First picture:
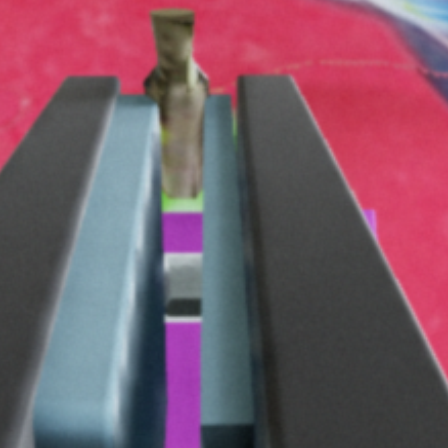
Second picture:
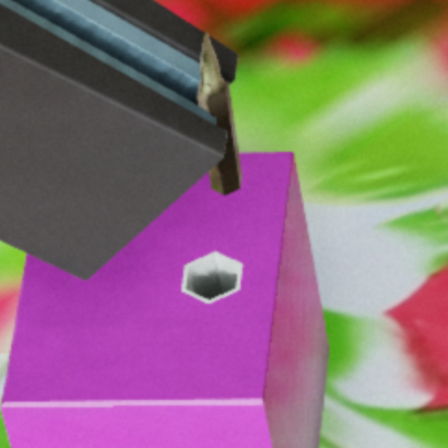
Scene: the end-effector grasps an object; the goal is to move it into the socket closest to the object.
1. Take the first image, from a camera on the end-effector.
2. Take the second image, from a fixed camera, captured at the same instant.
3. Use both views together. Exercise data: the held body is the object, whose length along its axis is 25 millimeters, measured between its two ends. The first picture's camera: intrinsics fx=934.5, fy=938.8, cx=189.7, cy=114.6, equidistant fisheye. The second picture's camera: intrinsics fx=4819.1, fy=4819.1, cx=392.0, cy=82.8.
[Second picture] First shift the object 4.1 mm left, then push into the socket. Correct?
Yes. It's already straight, so go ahead.

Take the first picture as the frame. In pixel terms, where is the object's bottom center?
[182, 181]

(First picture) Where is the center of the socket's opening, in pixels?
[186, 286]

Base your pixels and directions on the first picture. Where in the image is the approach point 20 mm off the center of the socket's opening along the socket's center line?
[183, 215]

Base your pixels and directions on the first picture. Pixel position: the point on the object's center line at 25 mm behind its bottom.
[172, 12]

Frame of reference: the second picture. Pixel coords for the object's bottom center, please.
[227, 183]

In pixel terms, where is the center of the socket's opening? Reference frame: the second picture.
[212, 277]

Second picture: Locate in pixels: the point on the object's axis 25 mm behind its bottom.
[205, 40]

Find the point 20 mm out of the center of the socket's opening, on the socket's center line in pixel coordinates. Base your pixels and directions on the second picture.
[189, 169]

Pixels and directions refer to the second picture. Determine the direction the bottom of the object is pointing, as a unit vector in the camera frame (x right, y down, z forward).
[0.08, 0.70, 0.71]

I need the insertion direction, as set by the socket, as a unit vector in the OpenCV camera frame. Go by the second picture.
[0.11, 0.69, 0.72]

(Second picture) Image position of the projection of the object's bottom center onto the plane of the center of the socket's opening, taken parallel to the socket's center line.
[245, 276]

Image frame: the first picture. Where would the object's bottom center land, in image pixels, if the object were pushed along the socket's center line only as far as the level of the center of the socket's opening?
[184, 248]
